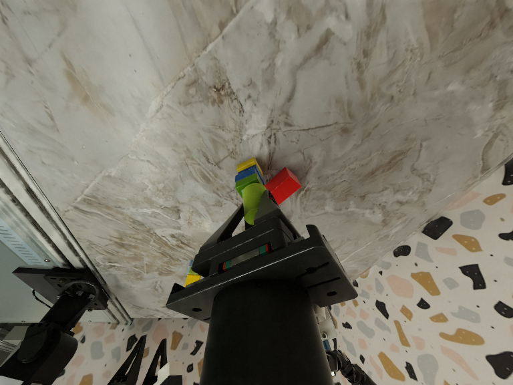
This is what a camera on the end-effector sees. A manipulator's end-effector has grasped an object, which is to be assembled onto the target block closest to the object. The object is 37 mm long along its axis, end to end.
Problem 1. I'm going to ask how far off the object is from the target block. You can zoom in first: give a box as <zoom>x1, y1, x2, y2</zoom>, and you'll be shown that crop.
<zoom>210, 140, 310, 240</zoom>
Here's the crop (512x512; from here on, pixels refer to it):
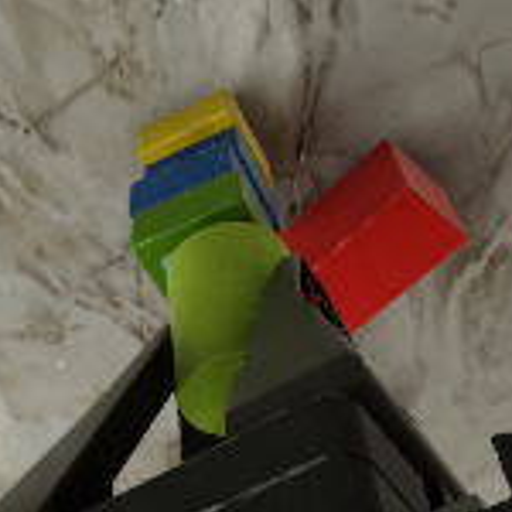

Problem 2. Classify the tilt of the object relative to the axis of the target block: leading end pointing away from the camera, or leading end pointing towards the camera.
towards

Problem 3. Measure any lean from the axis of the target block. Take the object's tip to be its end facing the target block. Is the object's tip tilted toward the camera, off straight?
Yes.

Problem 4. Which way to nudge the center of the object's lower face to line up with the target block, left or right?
left

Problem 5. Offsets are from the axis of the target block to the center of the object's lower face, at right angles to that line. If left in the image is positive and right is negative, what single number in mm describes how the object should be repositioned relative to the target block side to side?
+4.1 mm

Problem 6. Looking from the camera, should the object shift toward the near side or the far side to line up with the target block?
Far side

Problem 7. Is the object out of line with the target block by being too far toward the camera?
Yes
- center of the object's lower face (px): x=229, y=267
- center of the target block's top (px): x=211, y=268
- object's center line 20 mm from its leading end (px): x=239, y=331
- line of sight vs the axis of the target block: 37 degrees
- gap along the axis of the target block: 3.0 mm
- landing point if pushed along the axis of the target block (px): x=228, y=259
